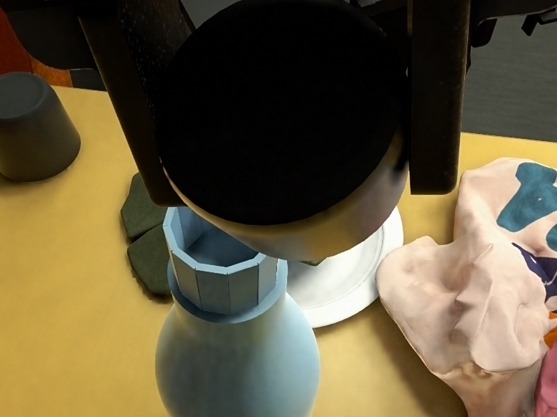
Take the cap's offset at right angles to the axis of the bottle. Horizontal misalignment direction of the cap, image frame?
right
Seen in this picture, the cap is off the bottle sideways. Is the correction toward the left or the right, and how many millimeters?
Toward the left, 17 mm
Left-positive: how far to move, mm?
17 mm
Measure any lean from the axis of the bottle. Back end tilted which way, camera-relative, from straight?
Toward the camera.
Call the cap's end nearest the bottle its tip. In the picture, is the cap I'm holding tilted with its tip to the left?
No
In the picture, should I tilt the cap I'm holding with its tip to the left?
Yes
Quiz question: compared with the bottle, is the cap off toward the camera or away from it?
Toward it
